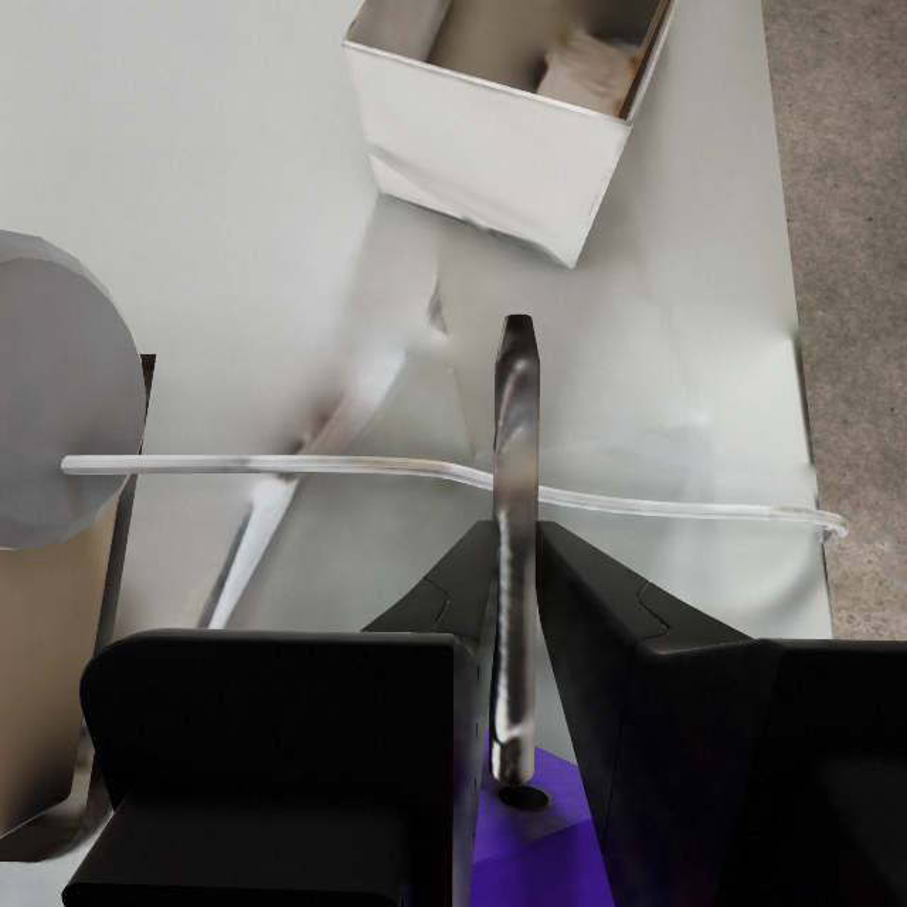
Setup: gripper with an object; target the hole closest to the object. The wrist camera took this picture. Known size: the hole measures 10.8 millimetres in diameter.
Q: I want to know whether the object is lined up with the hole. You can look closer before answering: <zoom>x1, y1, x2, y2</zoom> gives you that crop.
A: <zoom>430, 520, 740, 830</zoom>
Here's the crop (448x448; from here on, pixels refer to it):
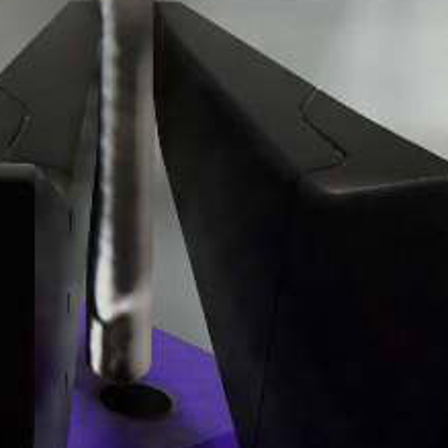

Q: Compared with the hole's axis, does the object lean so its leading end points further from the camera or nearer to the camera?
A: further

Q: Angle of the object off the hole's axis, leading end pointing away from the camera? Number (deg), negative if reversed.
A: 10

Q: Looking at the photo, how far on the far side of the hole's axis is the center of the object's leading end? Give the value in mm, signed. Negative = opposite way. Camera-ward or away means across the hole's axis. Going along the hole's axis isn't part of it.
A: 0.8

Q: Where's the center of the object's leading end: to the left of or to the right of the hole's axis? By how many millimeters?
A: left, 2.7 mm

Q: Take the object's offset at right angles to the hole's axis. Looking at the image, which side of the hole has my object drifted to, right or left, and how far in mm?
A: Left, 2.7 mm
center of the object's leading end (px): [117, 373]
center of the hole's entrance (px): [134, 399]
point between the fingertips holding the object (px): [114, 33]
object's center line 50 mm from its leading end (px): [122, 40]
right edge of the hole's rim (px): [172, 403]
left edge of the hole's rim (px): [98, 395]
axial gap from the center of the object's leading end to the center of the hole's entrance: 3.0 mm
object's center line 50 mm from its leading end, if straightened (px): [124, 36]
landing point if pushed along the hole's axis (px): [117, 394]
